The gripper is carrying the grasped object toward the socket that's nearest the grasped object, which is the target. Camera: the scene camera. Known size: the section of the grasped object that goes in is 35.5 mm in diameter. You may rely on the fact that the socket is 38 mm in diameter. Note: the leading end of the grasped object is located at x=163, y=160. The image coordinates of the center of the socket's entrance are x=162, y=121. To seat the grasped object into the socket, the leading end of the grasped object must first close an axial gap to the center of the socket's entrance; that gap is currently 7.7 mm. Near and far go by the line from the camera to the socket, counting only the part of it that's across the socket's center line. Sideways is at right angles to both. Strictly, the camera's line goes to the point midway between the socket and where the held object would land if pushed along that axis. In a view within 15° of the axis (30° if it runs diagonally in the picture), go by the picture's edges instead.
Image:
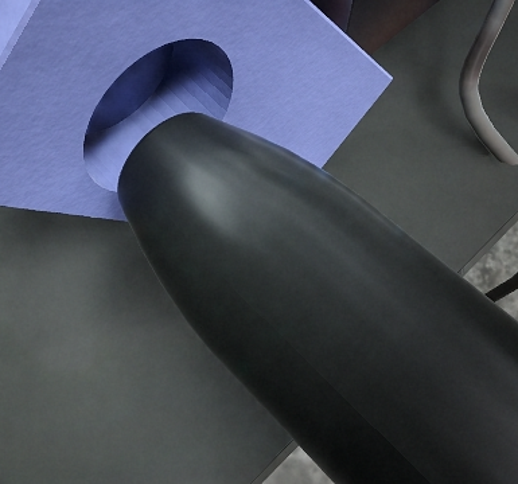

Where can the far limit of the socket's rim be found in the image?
x=195, y=156
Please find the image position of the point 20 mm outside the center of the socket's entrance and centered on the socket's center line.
x=222, y=180
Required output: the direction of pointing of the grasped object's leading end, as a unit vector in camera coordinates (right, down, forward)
[-0.67, -0.64, 0.39]
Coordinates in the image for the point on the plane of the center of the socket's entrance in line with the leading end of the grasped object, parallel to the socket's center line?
x=141, y=138
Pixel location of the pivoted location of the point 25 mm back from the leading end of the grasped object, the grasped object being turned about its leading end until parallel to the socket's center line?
x=241, y=242
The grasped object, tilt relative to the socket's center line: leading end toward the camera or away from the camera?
Toward
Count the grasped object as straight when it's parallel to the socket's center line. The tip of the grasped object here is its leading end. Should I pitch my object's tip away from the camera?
Yes.
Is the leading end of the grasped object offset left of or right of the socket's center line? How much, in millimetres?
Left, 5.7 mm
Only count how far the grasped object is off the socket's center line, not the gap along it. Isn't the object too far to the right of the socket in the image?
No
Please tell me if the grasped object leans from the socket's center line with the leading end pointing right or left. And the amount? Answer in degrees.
Left, 3°
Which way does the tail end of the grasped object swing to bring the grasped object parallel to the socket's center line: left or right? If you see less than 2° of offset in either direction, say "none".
Left
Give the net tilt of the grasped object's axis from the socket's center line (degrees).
3°
